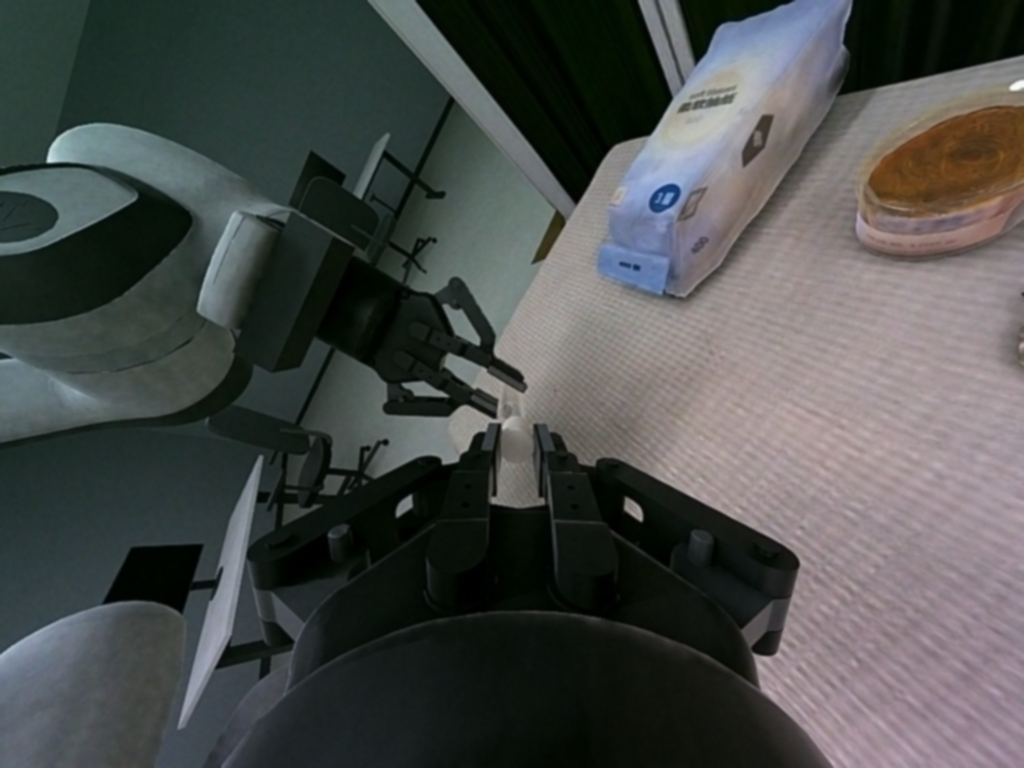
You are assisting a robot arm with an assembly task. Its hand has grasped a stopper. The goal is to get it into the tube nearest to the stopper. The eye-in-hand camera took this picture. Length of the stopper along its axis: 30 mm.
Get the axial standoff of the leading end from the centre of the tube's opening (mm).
26.3 mm
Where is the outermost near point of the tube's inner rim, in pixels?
x=510, y=403
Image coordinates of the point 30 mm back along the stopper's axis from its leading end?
x=516, y=446
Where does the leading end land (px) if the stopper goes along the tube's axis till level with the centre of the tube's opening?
x=515, y=415
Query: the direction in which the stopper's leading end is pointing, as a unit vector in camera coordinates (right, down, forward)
[0.01, -0.18, 0.98]
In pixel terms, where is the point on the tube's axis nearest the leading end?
x=511, y=428
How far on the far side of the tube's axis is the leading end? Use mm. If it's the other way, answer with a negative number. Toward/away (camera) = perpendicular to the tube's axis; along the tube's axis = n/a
0.2
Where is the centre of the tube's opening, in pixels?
x=511, y=415
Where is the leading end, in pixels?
x=516, y=428
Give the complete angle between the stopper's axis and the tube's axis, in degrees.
1°
